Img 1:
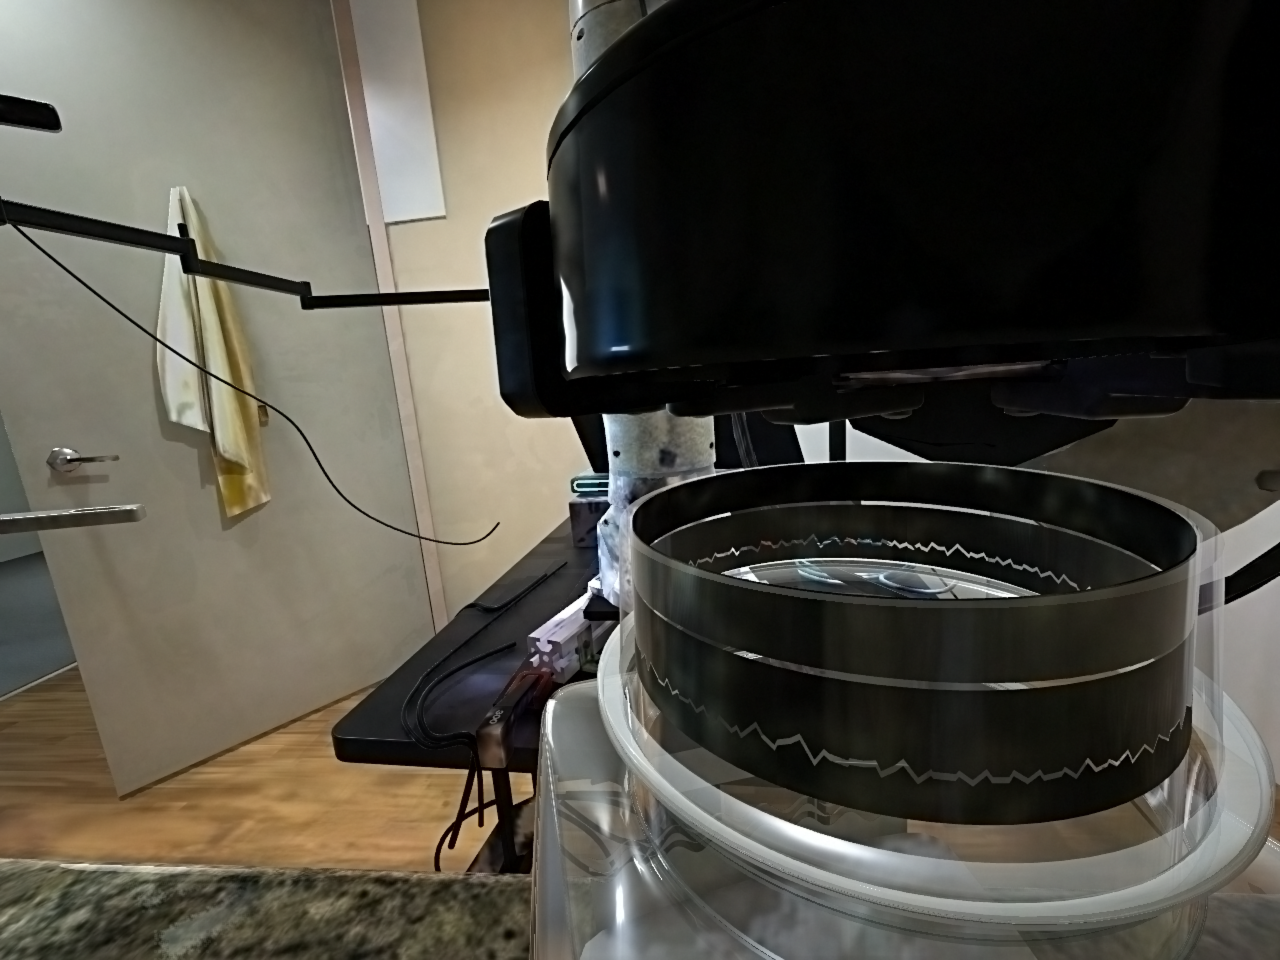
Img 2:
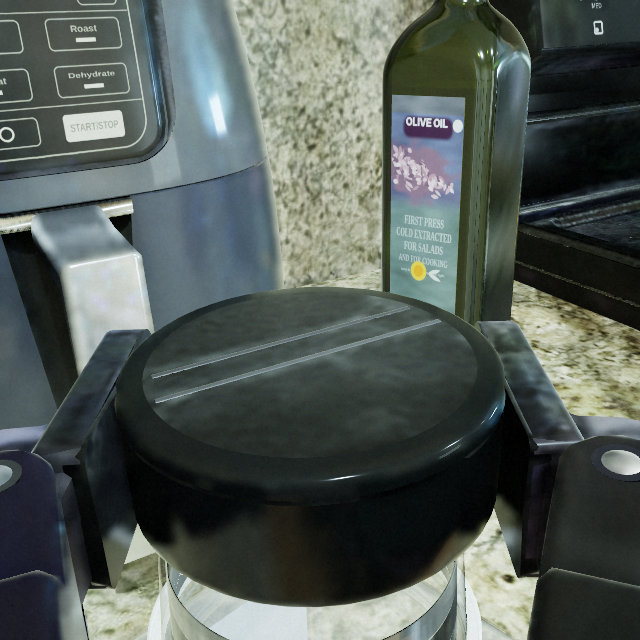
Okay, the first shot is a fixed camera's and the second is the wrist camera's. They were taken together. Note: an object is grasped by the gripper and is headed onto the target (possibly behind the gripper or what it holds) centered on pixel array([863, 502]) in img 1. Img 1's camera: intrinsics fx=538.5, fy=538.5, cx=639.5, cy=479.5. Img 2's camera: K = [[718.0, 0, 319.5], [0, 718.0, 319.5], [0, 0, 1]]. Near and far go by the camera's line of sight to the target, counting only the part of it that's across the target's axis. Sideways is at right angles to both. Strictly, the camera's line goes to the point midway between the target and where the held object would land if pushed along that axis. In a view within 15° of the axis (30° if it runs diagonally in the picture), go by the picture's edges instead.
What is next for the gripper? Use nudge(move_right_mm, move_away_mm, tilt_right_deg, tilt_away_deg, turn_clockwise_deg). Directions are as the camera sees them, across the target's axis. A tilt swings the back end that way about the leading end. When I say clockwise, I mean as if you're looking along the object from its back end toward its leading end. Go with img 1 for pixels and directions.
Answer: nudge(1.0, -0.1, -1, -2, 0)
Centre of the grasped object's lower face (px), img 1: (852, 367)
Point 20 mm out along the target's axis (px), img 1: (863, 290)
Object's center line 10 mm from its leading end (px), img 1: (853, 257)
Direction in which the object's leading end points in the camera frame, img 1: [0.05, 0.99, 0.16]
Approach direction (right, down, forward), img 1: [0.08, 0.98, 0.19]
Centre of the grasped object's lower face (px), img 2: (314, 468)
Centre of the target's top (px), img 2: (311, 537)
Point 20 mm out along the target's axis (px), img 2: (306, 431)
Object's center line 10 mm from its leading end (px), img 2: (312, 414)
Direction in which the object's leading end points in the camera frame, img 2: [0.03, 0.90, 0.44]
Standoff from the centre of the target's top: 13.1 mm
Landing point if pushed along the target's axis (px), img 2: (317, 536)
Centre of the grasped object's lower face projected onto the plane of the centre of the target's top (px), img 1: (852, 502)
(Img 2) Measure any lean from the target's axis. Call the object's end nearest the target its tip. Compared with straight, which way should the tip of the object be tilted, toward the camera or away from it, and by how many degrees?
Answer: Toward the camera, 3°
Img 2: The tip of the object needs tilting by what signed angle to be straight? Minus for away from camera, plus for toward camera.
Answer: +3°
